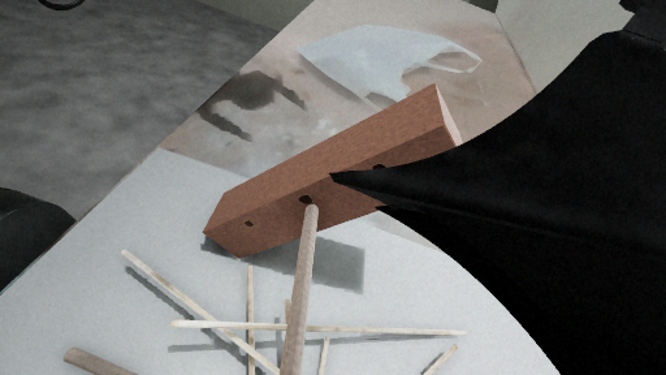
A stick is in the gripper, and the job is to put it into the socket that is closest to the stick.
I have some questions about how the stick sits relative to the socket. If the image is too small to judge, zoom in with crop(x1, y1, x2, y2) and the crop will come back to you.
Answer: crop(270, 150, 410, 290)
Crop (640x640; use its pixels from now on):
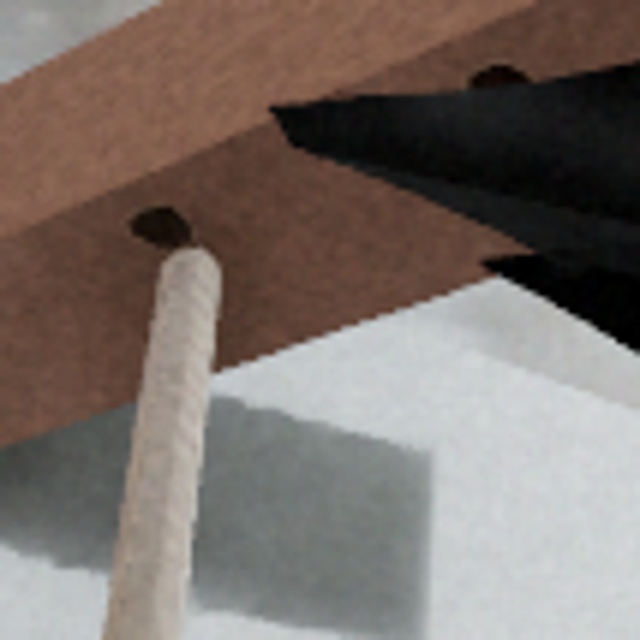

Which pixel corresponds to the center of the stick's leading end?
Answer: x=191, y=271

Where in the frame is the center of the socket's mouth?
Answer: x=160, y=229

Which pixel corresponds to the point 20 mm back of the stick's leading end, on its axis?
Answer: x=175, y=393

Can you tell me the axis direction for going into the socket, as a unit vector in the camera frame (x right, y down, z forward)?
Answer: [0.13, -0.69, 0.71]

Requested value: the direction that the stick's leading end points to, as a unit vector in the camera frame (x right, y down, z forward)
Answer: [0.03, -0.60, 0.80]

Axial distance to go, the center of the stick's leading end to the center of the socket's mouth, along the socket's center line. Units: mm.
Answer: 3.6 mm

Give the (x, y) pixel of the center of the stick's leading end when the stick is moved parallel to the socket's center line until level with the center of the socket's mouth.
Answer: x=196, y=248

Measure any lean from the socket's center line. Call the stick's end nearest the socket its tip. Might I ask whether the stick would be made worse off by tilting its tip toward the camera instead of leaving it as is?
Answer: No

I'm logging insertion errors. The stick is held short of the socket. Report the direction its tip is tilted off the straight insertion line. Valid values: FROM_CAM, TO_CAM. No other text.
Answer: FROM_CAM

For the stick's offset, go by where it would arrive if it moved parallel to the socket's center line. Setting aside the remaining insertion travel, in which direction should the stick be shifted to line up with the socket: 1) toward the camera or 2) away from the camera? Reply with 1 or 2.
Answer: 1

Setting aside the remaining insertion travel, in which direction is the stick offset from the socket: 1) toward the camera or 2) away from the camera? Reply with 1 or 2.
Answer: 2

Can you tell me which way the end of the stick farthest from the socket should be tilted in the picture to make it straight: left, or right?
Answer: Left

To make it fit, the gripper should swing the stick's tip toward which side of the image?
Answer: Right
